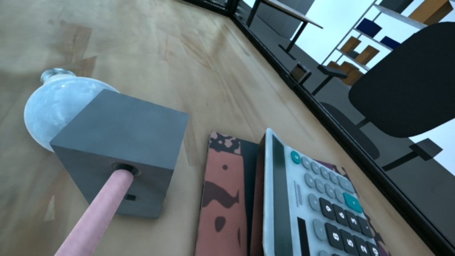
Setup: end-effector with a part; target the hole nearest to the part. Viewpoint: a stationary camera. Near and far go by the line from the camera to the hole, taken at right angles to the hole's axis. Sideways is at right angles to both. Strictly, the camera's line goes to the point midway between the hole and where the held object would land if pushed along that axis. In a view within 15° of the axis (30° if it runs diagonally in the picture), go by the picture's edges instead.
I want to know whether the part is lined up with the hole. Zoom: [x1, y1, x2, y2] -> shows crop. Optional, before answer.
[60, 146, 170, 256]
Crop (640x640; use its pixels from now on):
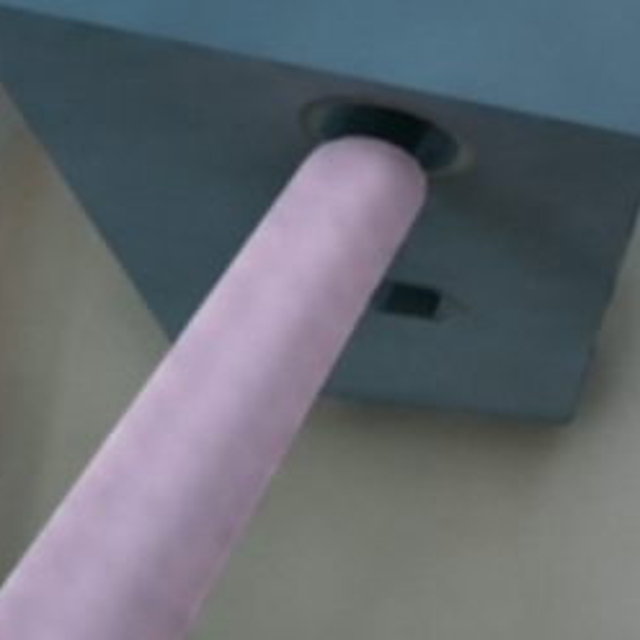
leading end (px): (378, 161)
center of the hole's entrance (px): (390, 138)
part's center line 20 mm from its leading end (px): (187, 463)
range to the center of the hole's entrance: 8.2 cm
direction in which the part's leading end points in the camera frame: [0.01, -0.60, 0.80]
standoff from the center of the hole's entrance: 1.6 mm
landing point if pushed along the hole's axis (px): (388, 141)
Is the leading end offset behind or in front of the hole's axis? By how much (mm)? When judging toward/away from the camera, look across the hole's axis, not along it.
behind, 0.4 mm
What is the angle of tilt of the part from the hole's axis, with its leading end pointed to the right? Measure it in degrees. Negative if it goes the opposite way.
+4.7
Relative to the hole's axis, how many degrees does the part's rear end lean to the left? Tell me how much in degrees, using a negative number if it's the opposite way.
+4.7
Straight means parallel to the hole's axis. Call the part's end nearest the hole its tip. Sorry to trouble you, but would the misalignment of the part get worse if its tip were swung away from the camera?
Yes
